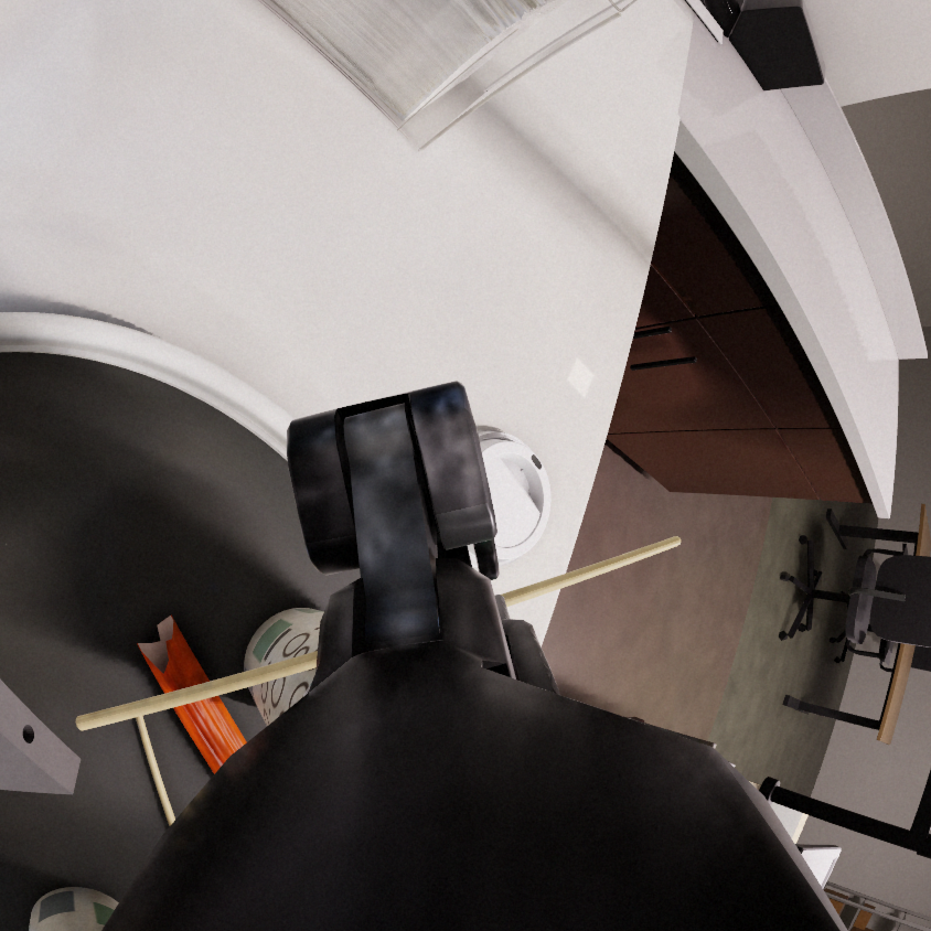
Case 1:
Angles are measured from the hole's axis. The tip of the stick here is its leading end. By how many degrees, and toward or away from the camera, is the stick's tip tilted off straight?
10 degrees, toward the camera.
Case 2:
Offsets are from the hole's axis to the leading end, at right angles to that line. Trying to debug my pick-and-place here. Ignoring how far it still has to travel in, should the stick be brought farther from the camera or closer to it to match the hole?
Closer
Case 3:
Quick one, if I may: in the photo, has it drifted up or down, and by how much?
Up, 3.2 mm
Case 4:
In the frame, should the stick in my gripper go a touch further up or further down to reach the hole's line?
down
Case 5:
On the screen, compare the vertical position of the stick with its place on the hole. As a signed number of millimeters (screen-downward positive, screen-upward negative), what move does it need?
+3.2 mm
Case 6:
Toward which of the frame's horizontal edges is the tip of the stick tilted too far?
Toward the bottom edge
